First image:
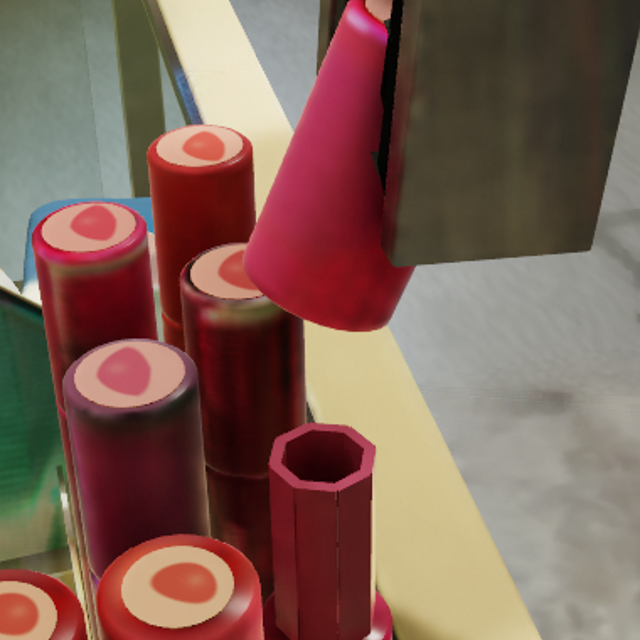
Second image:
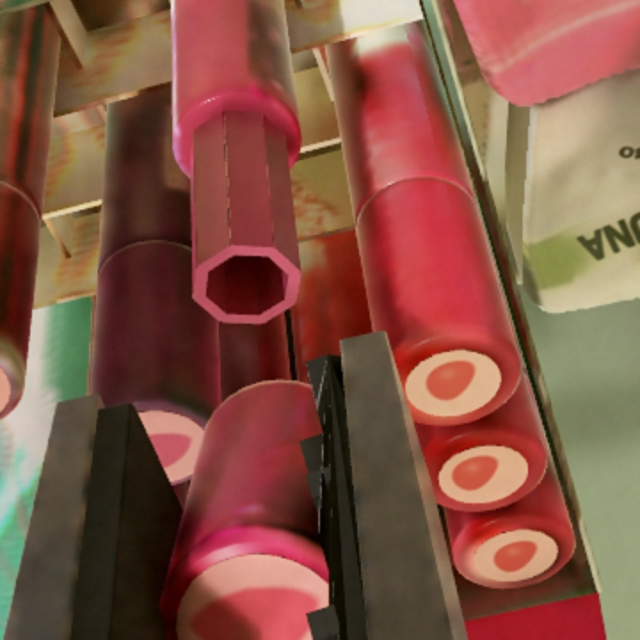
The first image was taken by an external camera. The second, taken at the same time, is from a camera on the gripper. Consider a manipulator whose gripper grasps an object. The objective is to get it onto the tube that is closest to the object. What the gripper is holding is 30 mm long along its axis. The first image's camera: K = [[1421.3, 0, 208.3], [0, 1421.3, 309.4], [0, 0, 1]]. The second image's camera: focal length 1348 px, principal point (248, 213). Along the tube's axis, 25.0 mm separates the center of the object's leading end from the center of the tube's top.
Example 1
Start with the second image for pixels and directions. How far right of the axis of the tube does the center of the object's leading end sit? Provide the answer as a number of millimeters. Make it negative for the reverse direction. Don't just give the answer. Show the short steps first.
Leading end at (283, 455), tube at (246, 286)
Gap along the axis ≈ 25.0 mm
Pushed straight on, it lands at (268, 286)
Its miss has a component of 22.7 px right
Scale that way ≈ 8.65 px/mm
Offset = 22.7 / 8.65 = 2.6 mm
Final answer: 2.6
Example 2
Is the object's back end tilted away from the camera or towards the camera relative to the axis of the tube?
towards
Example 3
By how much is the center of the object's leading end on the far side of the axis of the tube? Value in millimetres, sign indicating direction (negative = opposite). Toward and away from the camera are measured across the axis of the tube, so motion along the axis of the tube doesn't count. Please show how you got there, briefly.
The second image: leading end at (283, 455), tube at (246, 286)
The first image: leading end at (315, 289), tube at (322, 455)
Let g be the gap along the axis, d the offset away from the second image's camera, and s the offset to the right in the second image
s ≈ 2.6 mm
In the second image it looks 17.3 mm out along the axis: 0.68 g + 0.73 d - 0.01 s = 17.3
In the first image it looks -0.3 mm across the axis (right is positive): -1.0 d + 0.03 s = -0.3
Solving: g = 25.1 mm, d = 0.4 mm
Final answer: 0.4
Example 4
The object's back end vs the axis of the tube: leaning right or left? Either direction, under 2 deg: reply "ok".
left
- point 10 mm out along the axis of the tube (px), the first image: (320, 387)
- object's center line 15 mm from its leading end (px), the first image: (370, 165)
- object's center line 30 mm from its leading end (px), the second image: (261, 628)
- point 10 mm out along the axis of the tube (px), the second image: (250, 348)
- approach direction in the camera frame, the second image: [-0.05, -0.64, 0.77]
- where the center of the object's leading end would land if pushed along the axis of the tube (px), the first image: (319, 470)
